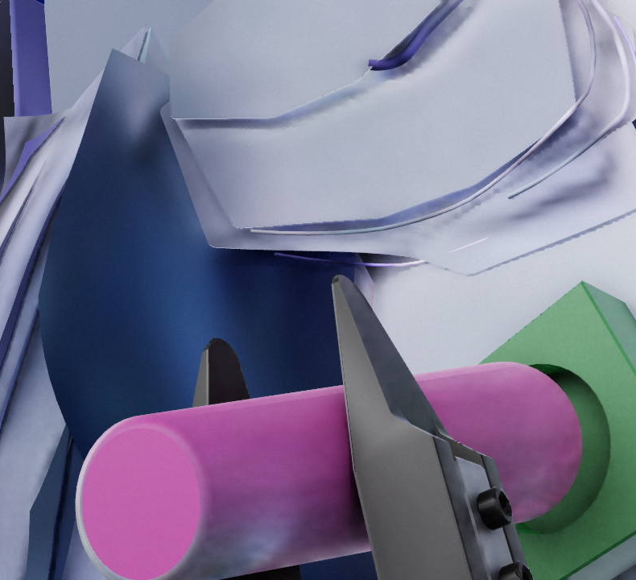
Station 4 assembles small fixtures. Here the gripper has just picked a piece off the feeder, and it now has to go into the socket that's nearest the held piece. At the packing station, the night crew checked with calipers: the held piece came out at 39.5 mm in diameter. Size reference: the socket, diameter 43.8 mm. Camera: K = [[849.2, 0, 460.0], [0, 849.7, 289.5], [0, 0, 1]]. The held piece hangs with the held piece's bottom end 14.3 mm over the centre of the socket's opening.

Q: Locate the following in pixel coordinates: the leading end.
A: [503, 441]

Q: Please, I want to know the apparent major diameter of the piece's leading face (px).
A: 163

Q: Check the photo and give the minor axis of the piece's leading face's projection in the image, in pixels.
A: 151

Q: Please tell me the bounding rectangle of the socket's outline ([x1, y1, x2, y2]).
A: [467, 363, 610, 534]

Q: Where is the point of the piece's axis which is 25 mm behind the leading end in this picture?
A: [468, 448]

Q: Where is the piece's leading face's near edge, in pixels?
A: [582, 454]

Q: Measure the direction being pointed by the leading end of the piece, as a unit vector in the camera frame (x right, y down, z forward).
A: [0.36, 0.11, 0.93]

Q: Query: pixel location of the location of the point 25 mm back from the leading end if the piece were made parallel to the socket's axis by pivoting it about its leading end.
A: [441, 429]

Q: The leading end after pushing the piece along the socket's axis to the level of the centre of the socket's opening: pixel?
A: [534, 447]

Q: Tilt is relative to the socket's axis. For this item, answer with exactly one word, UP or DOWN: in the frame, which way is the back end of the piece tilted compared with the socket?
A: DOWN

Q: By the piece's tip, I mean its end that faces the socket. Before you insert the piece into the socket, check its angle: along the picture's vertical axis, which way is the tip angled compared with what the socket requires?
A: Up

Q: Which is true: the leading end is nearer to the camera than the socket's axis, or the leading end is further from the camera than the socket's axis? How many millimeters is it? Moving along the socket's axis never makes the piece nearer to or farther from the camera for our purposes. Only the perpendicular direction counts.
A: 0.0 mm

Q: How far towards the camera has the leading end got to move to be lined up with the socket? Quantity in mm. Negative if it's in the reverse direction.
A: 0.0

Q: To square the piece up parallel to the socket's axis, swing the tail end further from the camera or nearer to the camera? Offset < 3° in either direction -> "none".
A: further

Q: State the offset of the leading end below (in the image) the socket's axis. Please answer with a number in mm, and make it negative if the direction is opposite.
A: +0.2

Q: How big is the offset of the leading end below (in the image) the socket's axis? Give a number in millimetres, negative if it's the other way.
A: +0.2
